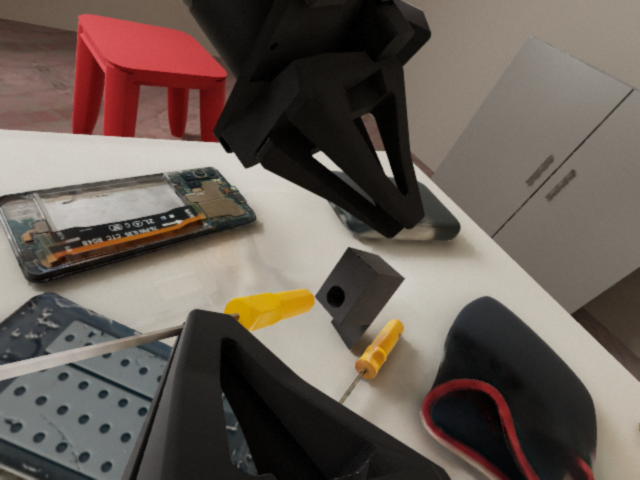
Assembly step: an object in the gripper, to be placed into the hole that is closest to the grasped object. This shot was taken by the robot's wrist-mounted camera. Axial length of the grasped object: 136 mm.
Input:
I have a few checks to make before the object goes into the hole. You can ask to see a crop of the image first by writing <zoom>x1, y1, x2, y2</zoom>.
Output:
<zoom>260, 240, 410, 390</zoom>
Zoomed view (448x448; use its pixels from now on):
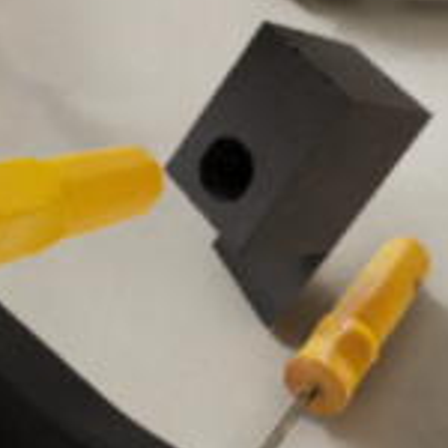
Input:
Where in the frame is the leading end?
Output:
(138, 179)
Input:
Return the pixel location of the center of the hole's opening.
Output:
(225, 169)
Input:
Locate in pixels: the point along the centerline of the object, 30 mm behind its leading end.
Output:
(32, 204)
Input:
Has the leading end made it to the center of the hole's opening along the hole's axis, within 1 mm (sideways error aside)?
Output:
No
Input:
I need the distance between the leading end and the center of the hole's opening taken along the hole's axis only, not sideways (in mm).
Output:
31 mm
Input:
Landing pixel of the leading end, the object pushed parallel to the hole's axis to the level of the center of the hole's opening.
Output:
(246, 185)
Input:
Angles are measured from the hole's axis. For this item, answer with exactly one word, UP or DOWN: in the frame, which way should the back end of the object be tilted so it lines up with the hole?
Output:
UP
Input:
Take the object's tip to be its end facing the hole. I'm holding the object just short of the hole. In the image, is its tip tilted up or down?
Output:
Up
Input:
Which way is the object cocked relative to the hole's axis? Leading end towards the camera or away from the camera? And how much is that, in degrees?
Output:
Away, 13 deg
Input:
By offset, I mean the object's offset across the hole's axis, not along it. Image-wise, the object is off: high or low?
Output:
Low
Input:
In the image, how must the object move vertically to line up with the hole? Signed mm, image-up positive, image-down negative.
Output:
+3 mm
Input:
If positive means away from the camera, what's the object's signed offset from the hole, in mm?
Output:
-5 mm
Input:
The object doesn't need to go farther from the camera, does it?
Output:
Yes, it does.
